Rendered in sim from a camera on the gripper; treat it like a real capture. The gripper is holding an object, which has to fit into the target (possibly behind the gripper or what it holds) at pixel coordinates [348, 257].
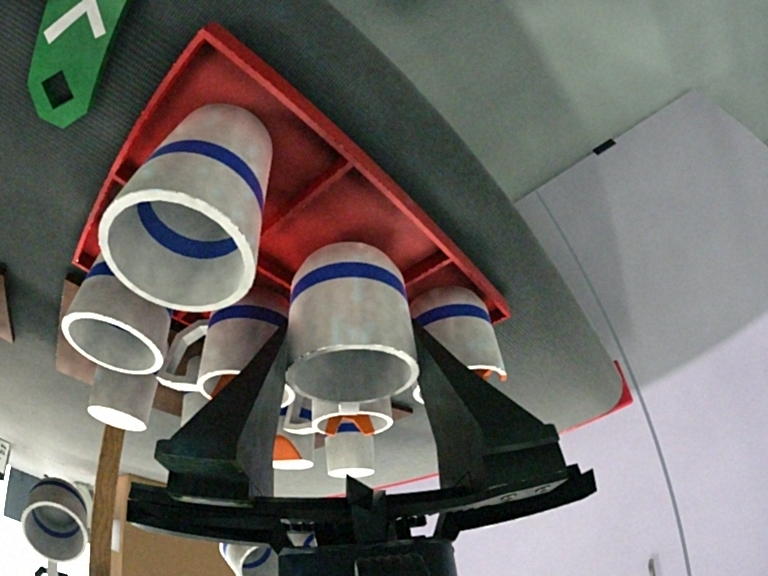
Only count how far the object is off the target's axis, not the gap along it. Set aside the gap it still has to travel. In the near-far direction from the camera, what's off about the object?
It's too far from the camera.

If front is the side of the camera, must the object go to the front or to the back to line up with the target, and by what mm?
To the front, 9 mm.

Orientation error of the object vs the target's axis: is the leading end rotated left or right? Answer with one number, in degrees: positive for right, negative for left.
-0.5

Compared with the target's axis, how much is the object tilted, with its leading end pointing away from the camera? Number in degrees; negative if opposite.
0.8

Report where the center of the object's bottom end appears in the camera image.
(347,276)

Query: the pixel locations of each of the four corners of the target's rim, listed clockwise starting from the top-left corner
(244,257), (353,165), (450,258), (346,318)

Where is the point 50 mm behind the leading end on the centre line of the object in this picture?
(351,362)

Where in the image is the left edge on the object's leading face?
(299,278)

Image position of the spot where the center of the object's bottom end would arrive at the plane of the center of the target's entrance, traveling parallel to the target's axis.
(347,269)

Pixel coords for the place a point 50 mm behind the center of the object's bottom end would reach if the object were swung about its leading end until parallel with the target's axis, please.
(350,363)
